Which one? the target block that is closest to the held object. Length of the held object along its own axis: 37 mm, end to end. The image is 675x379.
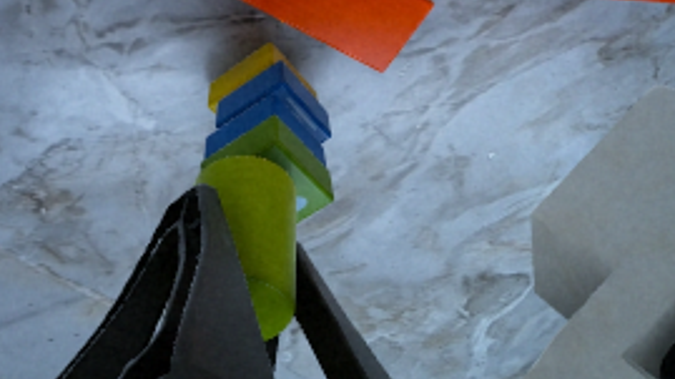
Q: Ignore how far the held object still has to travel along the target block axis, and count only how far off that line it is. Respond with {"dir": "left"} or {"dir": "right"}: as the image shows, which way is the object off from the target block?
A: {"dir": "left"}

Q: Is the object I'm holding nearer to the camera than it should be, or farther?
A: It's nearer than it should be.

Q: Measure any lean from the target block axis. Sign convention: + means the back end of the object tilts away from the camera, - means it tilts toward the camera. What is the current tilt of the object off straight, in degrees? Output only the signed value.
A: +4.9

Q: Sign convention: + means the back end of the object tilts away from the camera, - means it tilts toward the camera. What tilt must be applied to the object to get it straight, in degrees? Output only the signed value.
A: -4.9

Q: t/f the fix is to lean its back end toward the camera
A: true

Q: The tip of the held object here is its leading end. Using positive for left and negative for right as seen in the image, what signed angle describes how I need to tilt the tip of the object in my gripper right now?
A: 4.2°
